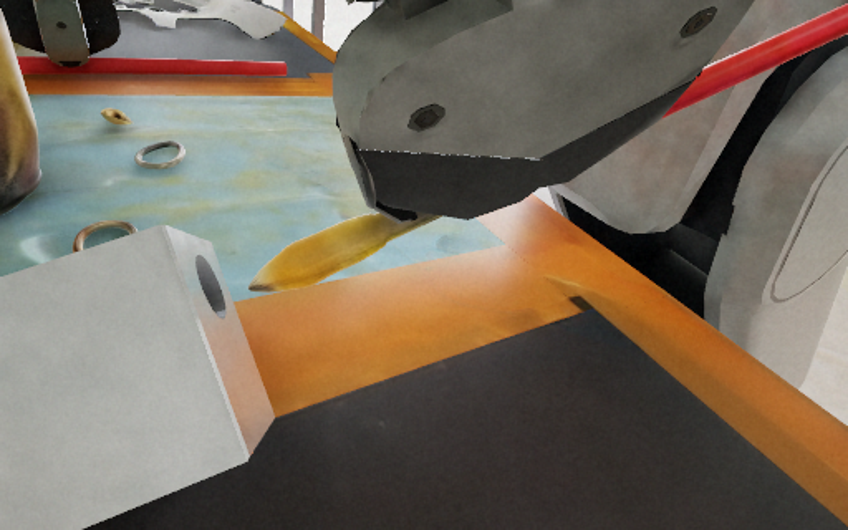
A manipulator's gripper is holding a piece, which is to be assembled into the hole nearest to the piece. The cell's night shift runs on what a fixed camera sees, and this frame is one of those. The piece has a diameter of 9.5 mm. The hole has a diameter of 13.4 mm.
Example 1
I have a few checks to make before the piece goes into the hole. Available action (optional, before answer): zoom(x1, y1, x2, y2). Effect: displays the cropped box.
zoom(150, 150, 390, 390)
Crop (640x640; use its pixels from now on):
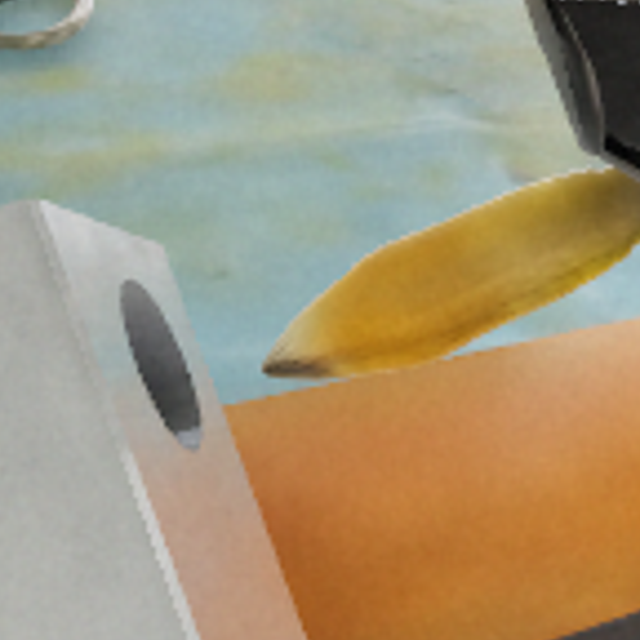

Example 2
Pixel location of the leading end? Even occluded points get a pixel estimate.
(259, 372)

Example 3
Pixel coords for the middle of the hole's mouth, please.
(163, 365)

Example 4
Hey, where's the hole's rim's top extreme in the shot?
(128, 278)

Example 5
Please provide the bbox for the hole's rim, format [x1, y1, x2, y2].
[120, 278, 202, 451]

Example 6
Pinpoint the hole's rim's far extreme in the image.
(184, 359)

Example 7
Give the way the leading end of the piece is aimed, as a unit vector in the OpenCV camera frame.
[-0.91, 0.42, -0.08]

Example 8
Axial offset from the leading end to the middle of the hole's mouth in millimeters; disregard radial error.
6 mm

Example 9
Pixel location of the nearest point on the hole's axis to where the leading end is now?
(241, 337)

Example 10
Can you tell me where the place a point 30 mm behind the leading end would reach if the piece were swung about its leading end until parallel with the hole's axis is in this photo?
(632, 239)

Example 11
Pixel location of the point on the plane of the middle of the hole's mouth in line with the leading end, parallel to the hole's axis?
(183, 399)

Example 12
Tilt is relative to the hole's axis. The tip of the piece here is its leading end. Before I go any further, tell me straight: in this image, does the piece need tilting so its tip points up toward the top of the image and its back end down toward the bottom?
Yes

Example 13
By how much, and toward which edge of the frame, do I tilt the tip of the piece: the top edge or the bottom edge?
4.8° toward the top edge

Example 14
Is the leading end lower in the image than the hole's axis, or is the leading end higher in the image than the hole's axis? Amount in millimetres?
Lower, 3 mm

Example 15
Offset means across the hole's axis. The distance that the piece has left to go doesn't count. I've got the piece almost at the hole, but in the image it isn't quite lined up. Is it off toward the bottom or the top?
bottom

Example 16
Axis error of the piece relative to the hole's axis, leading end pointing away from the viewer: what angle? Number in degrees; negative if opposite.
3.9
